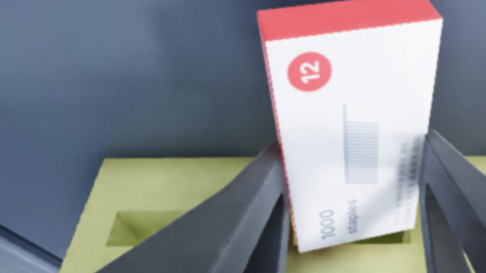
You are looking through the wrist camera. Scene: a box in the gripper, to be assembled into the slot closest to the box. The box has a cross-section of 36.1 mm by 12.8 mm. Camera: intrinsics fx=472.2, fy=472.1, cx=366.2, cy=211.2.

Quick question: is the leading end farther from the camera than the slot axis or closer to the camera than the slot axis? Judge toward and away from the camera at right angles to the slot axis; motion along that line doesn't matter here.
Closer
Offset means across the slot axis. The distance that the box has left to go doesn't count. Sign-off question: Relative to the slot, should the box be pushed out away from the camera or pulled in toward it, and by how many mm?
Out away from the camera, 2.0 mm
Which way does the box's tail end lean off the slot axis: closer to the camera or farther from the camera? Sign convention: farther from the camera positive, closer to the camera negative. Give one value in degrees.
5
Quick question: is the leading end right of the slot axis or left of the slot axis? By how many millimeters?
Right, 0.2 mm
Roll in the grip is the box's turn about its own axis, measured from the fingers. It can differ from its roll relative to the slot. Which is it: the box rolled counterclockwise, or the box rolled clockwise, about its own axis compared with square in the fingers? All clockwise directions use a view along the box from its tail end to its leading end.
Counterclockwise
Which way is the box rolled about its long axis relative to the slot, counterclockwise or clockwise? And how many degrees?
Counterclockwise, 14°
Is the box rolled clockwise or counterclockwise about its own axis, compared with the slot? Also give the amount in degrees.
Counterclockwise, 14°
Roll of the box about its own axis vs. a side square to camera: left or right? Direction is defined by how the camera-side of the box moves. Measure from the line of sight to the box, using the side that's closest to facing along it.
Right
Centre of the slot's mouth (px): [352, 226]
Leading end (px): [352, 225]
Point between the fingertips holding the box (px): [353, 152]
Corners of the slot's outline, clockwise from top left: [295, 209], [407, 208], [411, 243], [292, 244]
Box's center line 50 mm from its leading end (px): [350, 87]
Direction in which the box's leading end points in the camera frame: [-0.01, 0.66, 0.75]
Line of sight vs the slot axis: 34°
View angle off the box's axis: 39°
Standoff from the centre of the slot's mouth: 3.6 mm
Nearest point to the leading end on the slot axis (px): [352, 219]
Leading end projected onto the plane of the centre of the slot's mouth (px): [352, 231]
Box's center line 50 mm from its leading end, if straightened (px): [353, 100]
